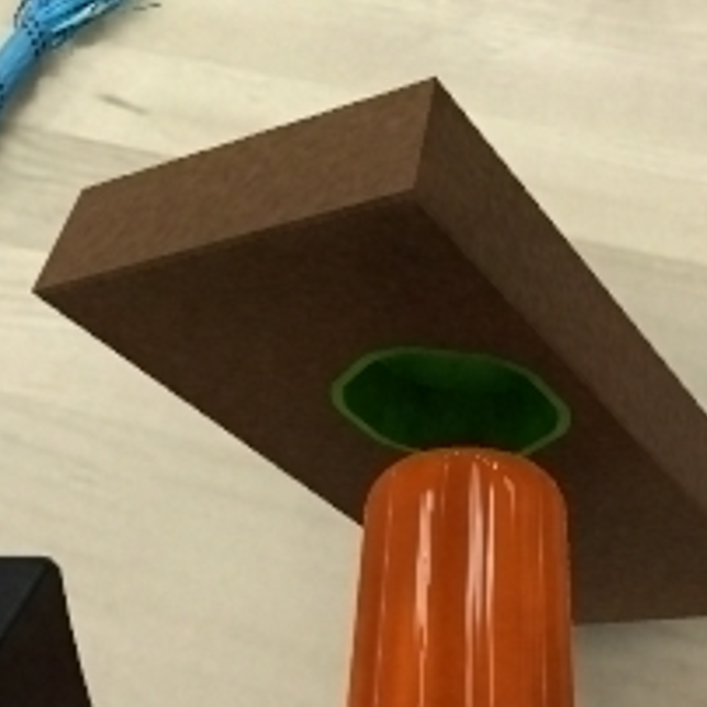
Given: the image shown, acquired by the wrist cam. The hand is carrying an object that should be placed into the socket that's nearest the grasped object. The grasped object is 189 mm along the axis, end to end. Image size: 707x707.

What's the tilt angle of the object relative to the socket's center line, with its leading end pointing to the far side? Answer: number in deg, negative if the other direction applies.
-1
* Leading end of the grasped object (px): x=466, y=473
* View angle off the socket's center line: 65°
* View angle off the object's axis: 69°
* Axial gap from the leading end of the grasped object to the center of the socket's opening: 9.6 mm
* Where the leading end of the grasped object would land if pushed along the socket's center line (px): x=474, y=411
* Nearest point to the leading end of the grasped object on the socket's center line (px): x=441, y=470
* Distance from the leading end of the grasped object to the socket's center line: 3.8 mm
